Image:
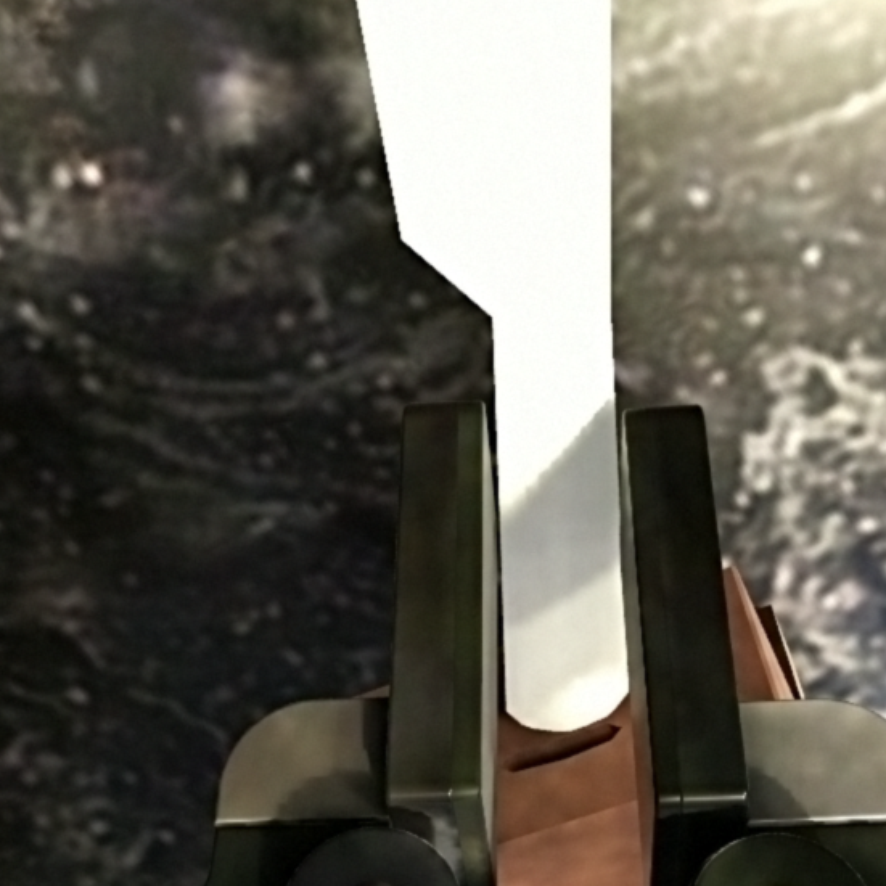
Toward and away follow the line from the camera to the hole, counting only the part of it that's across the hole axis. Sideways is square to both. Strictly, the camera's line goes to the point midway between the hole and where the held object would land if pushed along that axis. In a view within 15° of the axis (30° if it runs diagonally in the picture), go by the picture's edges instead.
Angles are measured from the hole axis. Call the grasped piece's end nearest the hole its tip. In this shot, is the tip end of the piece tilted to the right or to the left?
It's tilted to the left.
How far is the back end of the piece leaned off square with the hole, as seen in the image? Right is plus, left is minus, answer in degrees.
11.9°
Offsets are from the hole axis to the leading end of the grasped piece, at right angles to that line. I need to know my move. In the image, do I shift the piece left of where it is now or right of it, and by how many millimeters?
Left of it, 2 mm
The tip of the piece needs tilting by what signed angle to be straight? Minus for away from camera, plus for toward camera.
+11.8°
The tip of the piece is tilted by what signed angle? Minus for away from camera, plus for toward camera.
-11.8°
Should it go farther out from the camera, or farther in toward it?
Farther in toward the camera, 1 mm.
